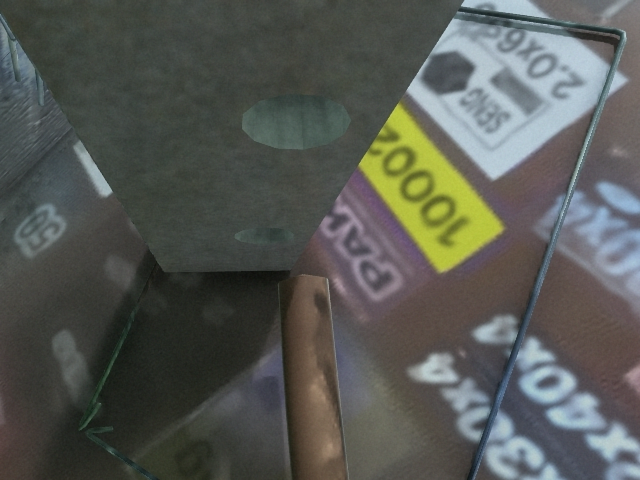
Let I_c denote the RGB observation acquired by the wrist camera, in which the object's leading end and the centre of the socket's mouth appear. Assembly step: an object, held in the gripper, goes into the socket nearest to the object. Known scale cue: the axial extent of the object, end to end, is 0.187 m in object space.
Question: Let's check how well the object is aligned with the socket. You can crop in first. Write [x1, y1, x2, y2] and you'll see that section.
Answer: [120, 190, 400, 470]
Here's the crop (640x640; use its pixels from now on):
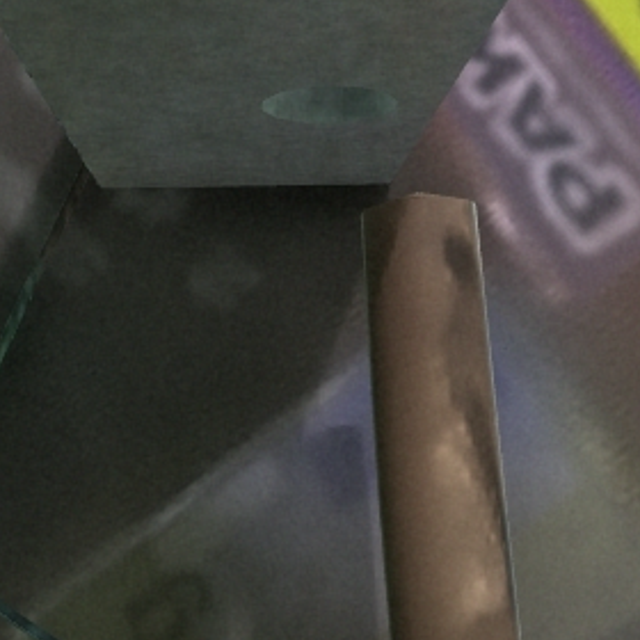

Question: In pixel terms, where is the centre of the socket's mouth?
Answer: (330, 105)

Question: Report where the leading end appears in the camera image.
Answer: (419, 192)

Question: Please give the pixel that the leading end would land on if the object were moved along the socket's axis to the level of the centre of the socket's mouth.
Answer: (416, 121)

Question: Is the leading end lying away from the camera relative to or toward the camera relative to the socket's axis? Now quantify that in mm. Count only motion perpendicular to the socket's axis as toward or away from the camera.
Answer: Away, 9 mm

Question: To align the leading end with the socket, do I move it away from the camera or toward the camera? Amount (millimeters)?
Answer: Toward, 9 mm

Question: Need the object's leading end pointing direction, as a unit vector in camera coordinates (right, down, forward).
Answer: [-0.07, -0.96, 0.27]

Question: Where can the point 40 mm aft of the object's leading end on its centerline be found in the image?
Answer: (440, 541)
